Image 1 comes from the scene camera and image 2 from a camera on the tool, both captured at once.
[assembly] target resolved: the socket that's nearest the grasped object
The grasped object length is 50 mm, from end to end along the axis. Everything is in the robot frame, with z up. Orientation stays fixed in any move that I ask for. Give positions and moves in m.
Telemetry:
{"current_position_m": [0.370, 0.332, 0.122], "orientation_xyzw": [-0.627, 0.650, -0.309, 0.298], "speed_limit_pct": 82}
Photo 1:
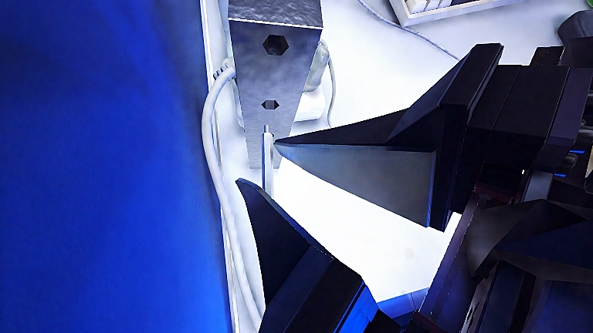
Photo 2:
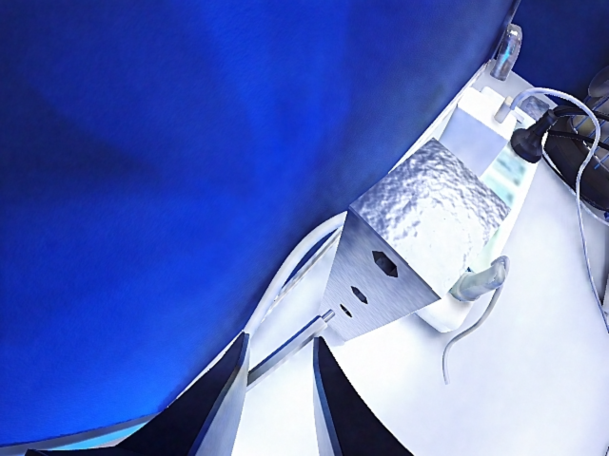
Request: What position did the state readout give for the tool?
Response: [0.370, 0.332, 0.122]
